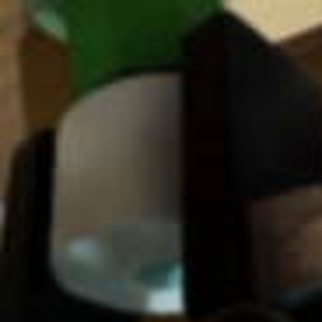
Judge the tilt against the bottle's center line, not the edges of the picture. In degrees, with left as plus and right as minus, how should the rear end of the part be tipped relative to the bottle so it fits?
-7°
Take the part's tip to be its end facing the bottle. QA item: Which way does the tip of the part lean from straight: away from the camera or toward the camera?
The tip leans 12° away from the camera.
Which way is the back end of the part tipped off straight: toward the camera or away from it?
The back end is tipped toward the camera.
